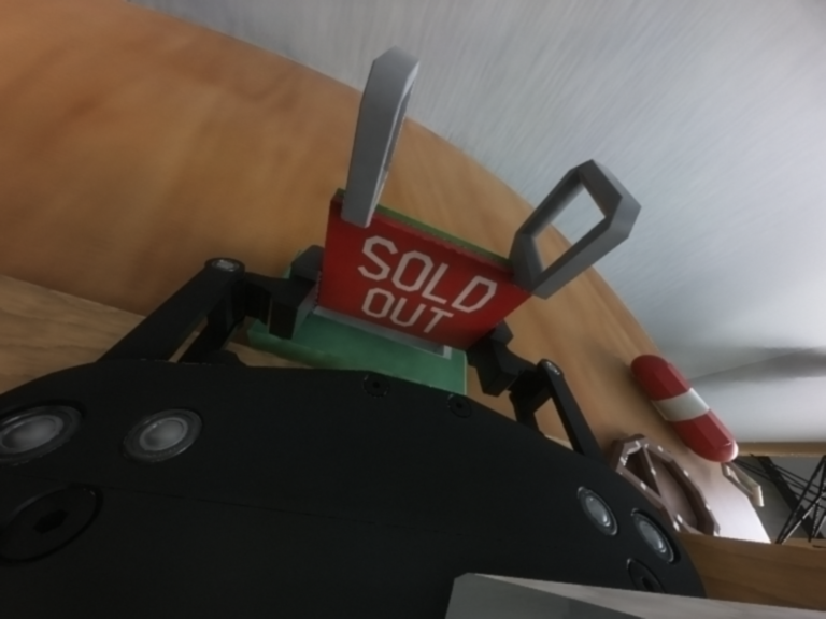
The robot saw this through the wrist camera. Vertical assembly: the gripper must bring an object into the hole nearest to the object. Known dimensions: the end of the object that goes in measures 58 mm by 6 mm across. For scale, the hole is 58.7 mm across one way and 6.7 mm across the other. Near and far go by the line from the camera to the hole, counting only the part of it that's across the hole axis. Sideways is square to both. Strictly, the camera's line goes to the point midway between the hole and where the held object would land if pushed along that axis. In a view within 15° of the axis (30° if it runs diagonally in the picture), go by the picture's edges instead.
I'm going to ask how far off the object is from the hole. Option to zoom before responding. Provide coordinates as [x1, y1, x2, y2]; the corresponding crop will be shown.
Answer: [260, 60, 640, 440]
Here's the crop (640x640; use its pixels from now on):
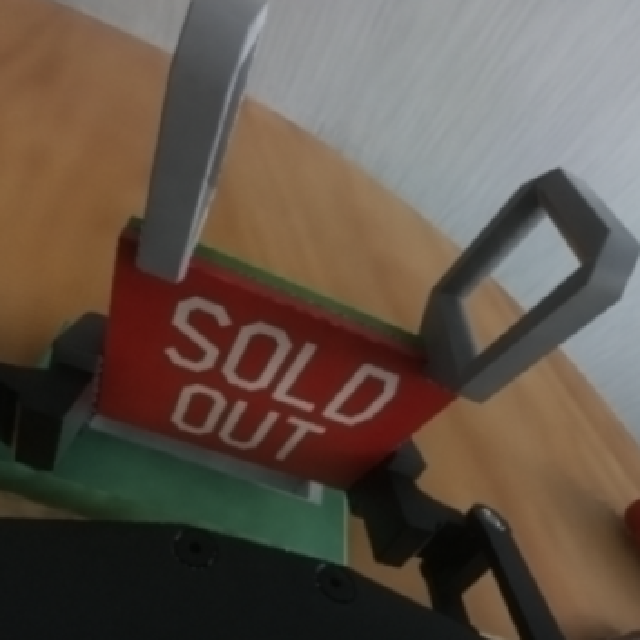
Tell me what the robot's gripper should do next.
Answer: Tilt the object's tail end 2.2° right, pivoting on its lower end. Shift the object 4.6 mm left. Then push it straight in.
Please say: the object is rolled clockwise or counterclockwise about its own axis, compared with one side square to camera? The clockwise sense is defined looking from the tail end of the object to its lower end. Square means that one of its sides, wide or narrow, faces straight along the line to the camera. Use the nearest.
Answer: counterclockwise
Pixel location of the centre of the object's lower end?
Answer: (229, 445)
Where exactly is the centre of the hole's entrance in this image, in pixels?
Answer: (202, 451)
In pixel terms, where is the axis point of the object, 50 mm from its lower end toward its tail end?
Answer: (345, 259)
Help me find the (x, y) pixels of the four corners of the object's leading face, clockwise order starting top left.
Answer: (105, 393), (342, 470), (343, 492), (95, 415)
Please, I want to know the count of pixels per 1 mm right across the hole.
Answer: 4.2
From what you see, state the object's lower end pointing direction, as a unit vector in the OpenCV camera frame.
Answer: [-0.36, 0.55, 0.75]
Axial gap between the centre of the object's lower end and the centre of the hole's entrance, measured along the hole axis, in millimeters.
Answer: 8.3 mm
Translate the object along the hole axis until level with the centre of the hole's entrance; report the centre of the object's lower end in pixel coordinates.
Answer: (218, 461)
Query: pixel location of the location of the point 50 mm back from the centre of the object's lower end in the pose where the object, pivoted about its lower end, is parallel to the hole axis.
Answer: (356, 267)
